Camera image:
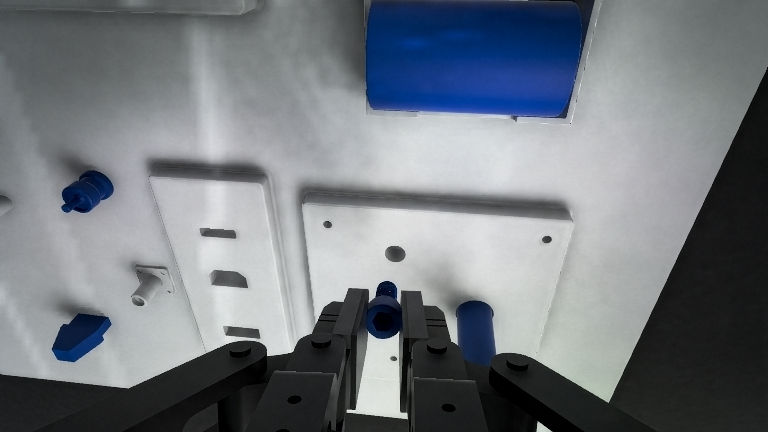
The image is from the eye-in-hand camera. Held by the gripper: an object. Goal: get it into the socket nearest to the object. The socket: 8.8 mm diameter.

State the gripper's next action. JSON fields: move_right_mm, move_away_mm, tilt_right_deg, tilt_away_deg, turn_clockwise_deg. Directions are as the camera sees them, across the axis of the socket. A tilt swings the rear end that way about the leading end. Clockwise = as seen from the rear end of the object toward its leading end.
{"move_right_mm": 1.0, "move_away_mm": -0.1, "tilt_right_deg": -1, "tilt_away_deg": 22, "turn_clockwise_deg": 0}
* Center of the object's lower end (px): [386, 290]
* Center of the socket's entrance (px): [395, 254]
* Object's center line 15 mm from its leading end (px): [385, 305]
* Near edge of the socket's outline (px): [396, 246]
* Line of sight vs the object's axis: 22 degrees
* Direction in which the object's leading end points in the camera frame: [0.05, -0.21, 0.98]
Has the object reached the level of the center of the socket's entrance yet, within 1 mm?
No
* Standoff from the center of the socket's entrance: 23 mm
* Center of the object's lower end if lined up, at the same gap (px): [389, 290]
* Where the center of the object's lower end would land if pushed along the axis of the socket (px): [392, 253]
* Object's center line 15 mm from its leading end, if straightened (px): [382, 318]
